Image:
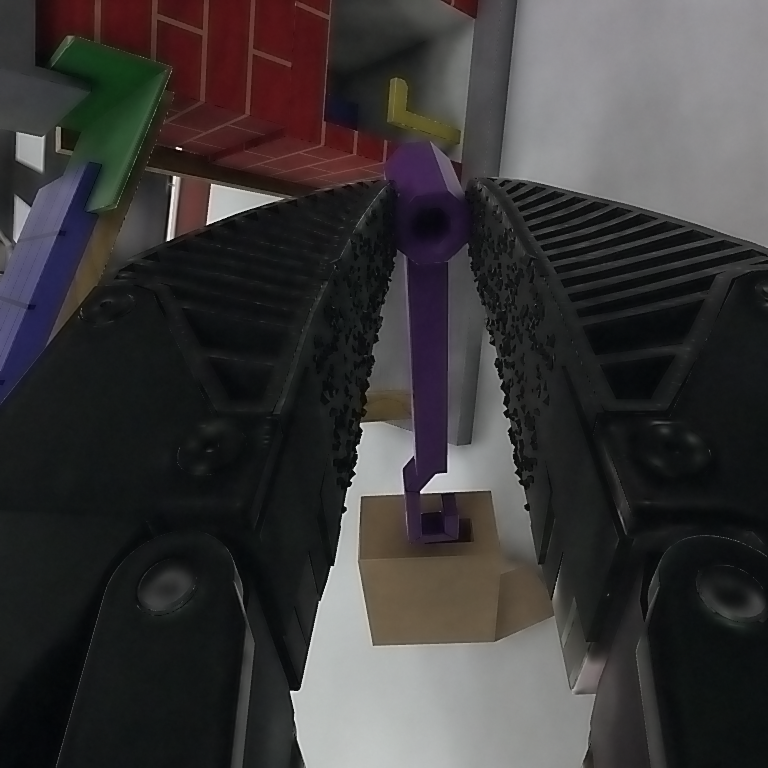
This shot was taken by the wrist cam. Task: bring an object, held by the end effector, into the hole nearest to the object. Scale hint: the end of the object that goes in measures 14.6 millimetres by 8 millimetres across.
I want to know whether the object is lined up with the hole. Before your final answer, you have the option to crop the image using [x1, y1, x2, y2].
[330, 430, 590, 690]
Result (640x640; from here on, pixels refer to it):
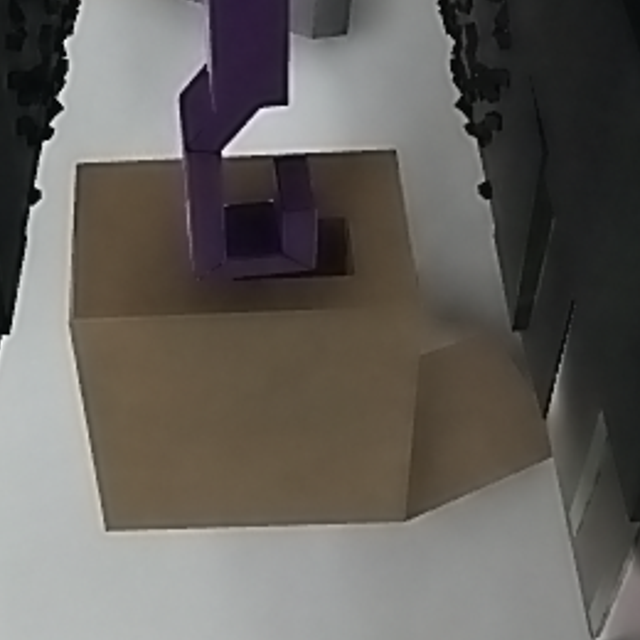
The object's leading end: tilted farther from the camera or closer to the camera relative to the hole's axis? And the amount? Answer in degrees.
farther, 1 degree
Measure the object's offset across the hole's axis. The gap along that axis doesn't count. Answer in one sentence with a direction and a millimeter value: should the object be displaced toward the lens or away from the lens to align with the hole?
It should be displaced 10.4 mm away from the lens.
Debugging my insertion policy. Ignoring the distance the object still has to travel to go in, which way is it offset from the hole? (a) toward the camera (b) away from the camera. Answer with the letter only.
a
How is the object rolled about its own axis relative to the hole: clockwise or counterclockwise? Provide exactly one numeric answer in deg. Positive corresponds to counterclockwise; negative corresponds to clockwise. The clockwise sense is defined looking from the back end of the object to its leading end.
4
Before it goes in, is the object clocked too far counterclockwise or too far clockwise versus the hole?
counterclockwise
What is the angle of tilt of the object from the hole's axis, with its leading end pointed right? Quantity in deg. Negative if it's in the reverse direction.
-1
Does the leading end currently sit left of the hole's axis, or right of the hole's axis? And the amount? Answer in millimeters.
left, 5.0 mm
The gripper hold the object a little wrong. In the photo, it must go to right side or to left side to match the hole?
Right side
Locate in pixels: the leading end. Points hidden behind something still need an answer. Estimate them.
[250, 248]
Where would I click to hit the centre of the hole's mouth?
[290, 248]
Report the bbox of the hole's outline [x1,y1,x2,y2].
[228, 216, 355, 280]
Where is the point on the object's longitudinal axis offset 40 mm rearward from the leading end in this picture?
[245, 19]
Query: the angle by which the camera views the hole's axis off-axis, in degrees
36 degrees
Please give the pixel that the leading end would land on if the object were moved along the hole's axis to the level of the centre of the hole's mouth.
[253, 315]
